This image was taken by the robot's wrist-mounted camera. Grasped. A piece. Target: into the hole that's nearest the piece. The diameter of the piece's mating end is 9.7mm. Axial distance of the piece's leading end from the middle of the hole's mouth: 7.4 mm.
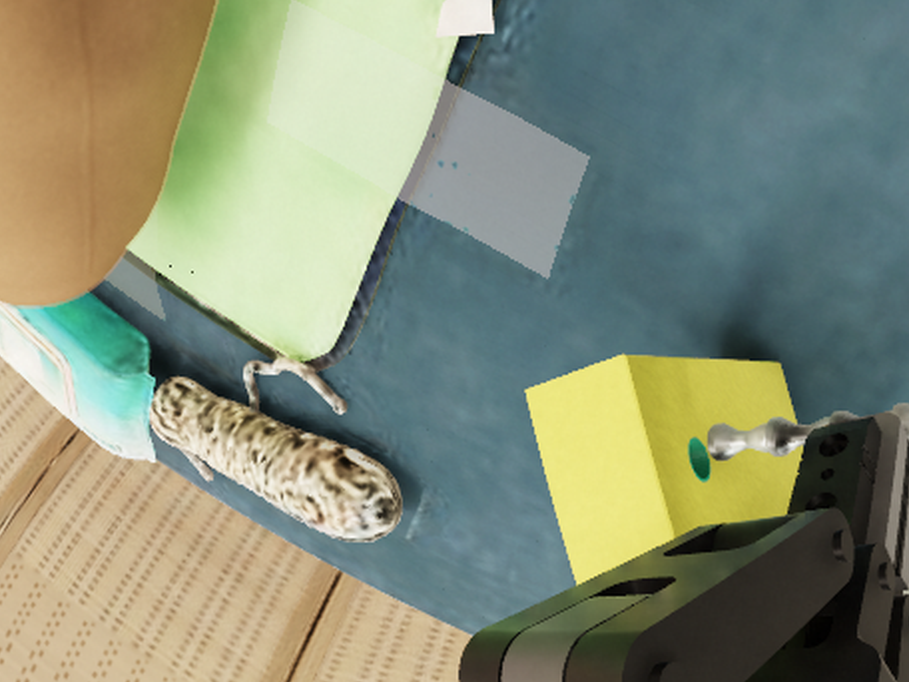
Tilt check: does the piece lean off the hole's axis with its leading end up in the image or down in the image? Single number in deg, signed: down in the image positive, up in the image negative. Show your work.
Leading end at (716, 442)
50 mm back along its center line: (896, 424)
If it were straight, that would be at (901, 389)
The difference has a component of 31.1 px down in the image
At about 4.27 px/mm, that's 31.1 / 4.27 = 7.3 mm
Its back end leans asin(7.3 / 50) = 8° that way, so its leading end points up in the image
So: -8
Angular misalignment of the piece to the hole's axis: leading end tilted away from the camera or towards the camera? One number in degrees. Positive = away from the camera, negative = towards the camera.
12
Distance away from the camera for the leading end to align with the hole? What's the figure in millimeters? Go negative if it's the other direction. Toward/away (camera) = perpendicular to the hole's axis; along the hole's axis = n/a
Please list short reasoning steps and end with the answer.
Leading end at (716, 442), hole at (699, 459)
Gap along the axis ≈ 7.4 mm
Pushed straight in, it lands at (692, 449)
Its miss has a component of 4.4 px towards the camera
Scale that way ≈ 1.61 px/mm
Offset = 4.4 / 1.61 = 2.7 mm
So: 2.7
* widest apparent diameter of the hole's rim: 40 px
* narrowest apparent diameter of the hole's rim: 17 px
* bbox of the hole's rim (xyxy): [689, 440, 709, 479]
